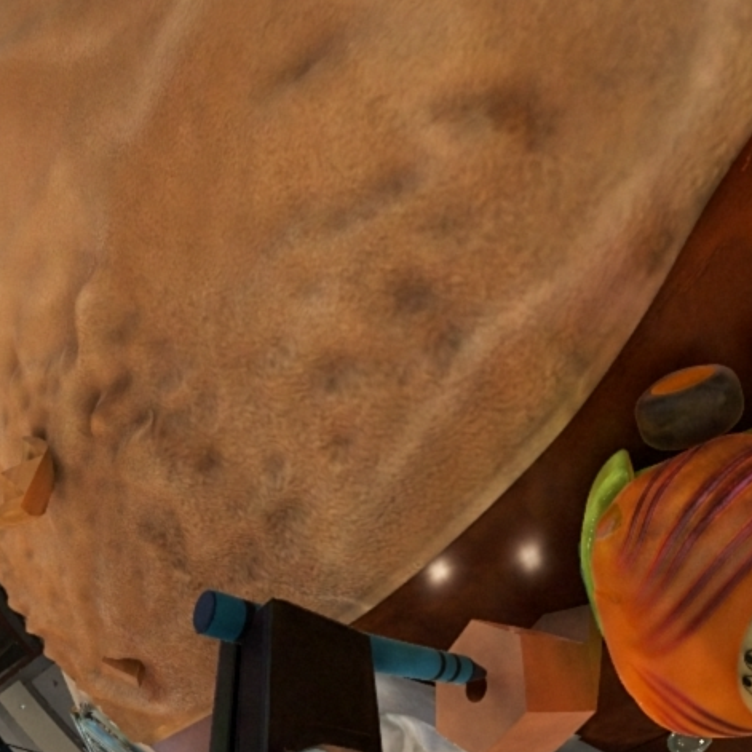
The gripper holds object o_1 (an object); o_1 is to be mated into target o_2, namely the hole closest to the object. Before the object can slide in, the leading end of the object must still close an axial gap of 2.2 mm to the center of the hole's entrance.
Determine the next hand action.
Swing the object's tail end 15.1 degrees farther from the camera, pivoting on its leading end. Shift the object 4.2 mm down in the image and 4.6 mm farther from the camera. Then slide it straight in.
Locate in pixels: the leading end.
[483, 673]
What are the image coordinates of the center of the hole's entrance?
[475, 687]
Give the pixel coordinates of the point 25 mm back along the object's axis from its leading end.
[432, 664]
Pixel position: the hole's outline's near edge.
[486, 688]
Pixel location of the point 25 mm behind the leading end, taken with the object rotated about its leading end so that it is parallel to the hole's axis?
[412, 665]
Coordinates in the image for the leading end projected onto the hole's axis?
[470, 687]
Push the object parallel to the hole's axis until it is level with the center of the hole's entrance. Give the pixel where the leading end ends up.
[489, 674]
